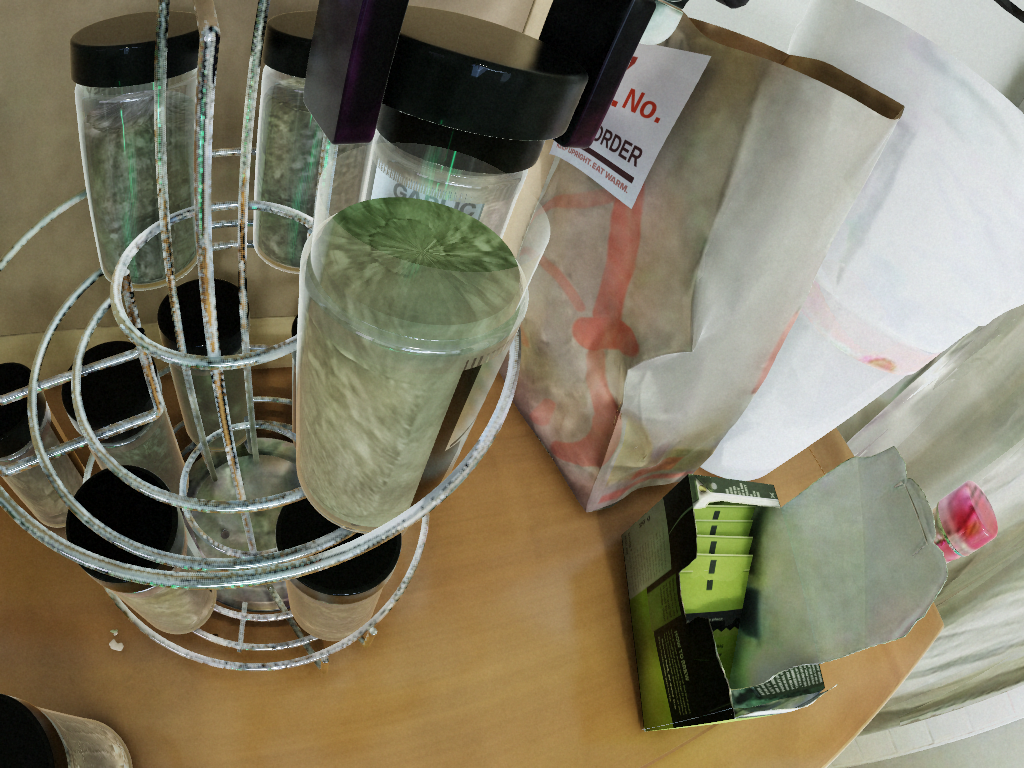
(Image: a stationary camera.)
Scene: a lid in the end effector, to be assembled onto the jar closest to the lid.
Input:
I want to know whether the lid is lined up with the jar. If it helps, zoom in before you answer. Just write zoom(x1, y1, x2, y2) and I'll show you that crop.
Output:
zoom(220, 0, 670, 450)
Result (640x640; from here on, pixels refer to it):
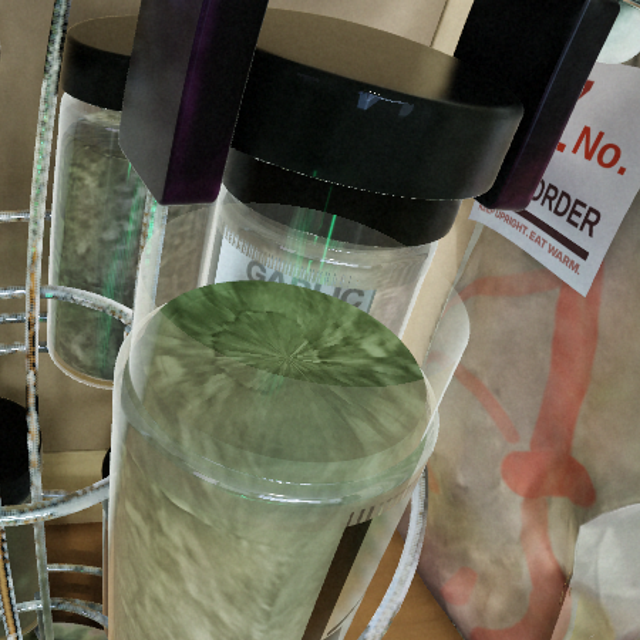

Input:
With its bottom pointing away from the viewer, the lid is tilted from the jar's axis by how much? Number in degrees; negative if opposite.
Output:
-1

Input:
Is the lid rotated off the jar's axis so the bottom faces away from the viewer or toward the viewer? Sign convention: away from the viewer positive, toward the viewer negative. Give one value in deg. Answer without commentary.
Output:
-1

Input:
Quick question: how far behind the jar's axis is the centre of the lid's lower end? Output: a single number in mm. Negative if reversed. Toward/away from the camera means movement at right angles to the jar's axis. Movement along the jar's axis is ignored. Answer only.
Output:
26.3

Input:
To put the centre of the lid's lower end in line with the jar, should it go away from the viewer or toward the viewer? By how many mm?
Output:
toward, 26.3 mm
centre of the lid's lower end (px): (340, 129)
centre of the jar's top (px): (287, 358)
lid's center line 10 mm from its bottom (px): (361, 64)
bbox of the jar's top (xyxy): [142, 280, 425, 461]
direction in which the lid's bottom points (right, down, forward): [-0.33, 0.63, 0.70]
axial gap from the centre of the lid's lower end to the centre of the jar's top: 22.3 mm
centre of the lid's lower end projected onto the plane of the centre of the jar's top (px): (300, 260)
